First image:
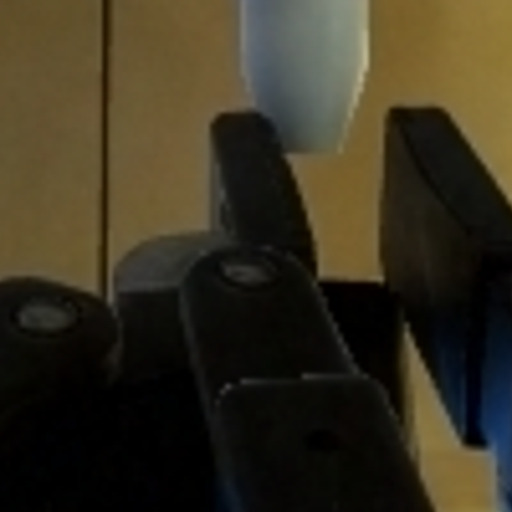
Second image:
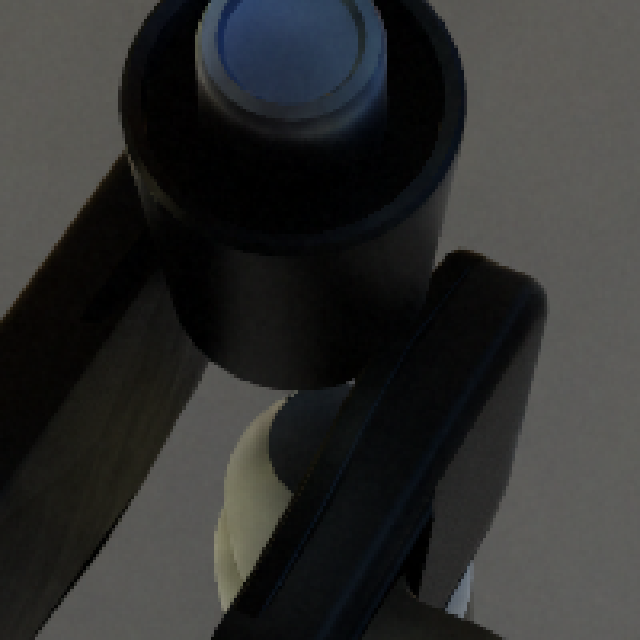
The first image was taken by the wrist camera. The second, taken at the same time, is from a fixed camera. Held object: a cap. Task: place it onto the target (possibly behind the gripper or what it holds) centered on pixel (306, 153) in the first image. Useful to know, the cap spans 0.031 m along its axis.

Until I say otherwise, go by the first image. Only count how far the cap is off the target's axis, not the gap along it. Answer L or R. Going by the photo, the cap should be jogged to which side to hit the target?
L
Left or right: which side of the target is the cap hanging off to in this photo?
right
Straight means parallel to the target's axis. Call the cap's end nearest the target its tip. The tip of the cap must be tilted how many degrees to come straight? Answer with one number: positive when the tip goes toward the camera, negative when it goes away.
-4.8°
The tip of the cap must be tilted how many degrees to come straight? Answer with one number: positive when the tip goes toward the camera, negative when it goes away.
-4.8°
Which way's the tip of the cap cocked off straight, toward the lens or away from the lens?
Toward
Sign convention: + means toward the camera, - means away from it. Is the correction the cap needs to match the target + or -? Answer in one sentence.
The correction is +.
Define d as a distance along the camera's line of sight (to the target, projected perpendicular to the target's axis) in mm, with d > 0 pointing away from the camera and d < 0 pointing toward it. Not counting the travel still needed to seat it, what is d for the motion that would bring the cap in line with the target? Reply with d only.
-4.9
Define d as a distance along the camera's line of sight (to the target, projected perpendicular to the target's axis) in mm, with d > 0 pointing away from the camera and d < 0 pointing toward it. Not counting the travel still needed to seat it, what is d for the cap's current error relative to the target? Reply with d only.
4.9
